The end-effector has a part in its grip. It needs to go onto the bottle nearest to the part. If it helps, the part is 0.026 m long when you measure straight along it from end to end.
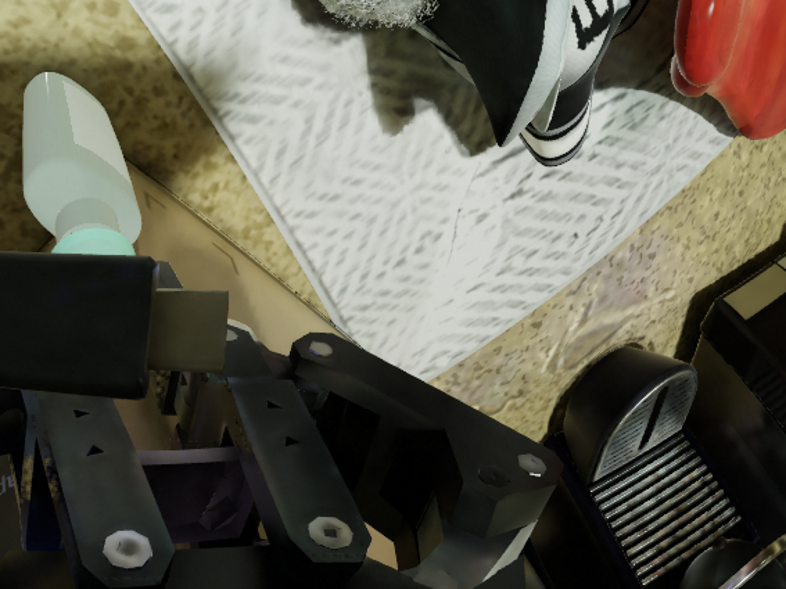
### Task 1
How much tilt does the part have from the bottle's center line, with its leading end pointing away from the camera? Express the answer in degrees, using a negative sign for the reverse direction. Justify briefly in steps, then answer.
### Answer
Leading end at (92, 260)
10 mm back along its center line: (96, 287)
If it were straight, that would be at (95, 282)
The difference has a component of 5.1 px away from the camera
At about 3.25 px/mm, that's 5.1 / 3.25 = 1.6 mm
Its rear end leans asin(1.6 / 10) = 9° that way, so its leading end points toward the camera
=> -9
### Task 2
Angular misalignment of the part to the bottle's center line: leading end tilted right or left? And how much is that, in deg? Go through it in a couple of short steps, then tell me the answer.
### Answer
Leading end at (92, 260)
10 mm back along its center line: (96, 287)
If it were straight, that would be at (95, 282)
The difference has a component of 0.5 px right
At about 4.04 px/mm, that's 0.5 / 4.04 = 0.1 mm
Its rear end leans asin(0.1 / 10) = 1° that way, so its leading end points left
=> left, 1°
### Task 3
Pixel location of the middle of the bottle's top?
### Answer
(90, 251)
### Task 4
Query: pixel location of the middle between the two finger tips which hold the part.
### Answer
(94, 297)
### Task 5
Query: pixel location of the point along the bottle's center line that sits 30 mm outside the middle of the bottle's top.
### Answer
(101, 323)
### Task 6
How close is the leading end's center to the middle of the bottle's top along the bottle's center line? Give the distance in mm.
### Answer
4.0 mm
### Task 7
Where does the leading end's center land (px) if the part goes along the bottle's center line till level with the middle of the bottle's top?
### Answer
(90, 251)
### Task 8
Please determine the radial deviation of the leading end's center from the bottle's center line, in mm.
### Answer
0.2 mm
